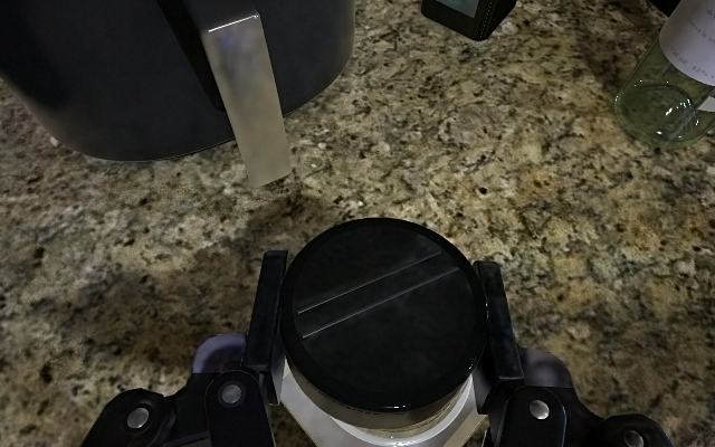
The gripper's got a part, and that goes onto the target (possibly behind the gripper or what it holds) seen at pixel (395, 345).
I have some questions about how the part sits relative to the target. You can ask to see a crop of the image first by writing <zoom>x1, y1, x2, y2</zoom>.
<zoom>210, 127, 530, 447</zoom>
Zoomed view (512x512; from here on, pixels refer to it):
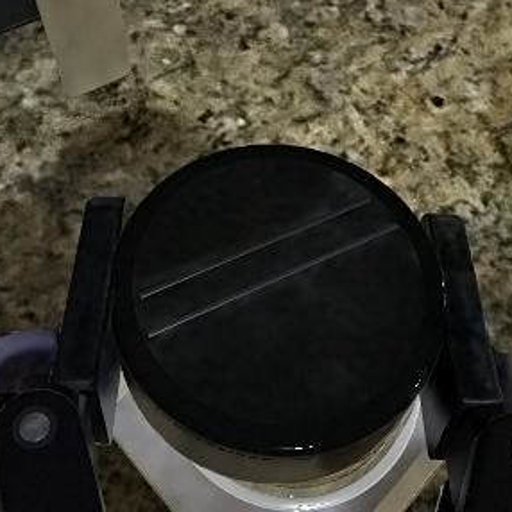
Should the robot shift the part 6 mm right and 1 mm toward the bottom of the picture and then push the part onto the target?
Not yet. Tilt the part's back end 7 degrees toward the bottom of the picture, pivoting on its leading end. Then make that move, and push it straight on.
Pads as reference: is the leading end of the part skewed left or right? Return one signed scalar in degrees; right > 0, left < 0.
0
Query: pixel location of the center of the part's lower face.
(270, 325)
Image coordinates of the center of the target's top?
(297, 348)
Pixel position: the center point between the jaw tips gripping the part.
(272, 218)
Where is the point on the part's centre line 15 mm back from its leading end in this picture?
(276, 289)
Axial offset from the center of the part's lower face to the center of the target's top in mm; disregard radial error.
Hard to tell when looking along the axis: probably 6 to 22 mm. A look from the side would settle it.
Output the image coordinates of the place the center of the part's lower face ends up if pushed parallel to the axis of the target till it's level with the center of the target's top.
(266, 342)
